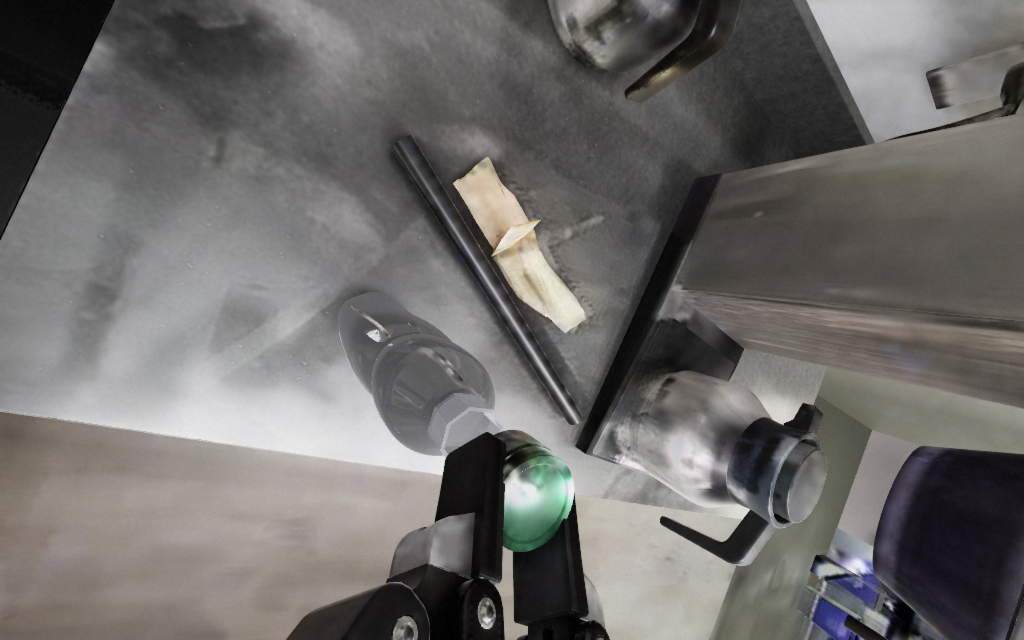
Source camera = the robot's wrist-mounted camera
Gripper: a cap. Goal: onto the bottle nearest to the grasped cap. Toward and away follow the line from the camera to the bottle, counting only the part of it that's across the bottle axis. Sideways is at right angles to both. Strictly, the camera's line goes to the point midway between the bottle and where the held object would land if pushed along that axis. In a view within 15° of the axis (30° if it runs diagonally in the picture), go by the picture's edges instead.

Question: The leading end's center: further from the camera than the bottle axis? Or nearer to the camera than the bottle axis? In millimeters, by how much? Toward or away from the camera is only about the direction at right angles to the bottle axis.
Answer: 9 mm further
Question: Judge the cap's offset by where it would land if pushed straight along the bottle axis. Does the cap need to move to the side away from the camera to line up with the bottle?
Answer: No
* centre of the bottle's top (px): (473, 438)
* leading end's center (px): (504, 472)
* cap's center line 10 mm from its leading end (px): (518, 487)
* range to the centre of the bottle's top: 14.0 cm
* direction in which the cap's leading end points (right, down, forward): [-0.47, -0.09, 0.88]
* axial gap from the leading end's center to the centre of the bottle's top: 14 mm
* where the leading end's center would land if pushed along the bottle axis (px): (487, 453)
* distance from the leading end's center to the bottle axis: 9 mm
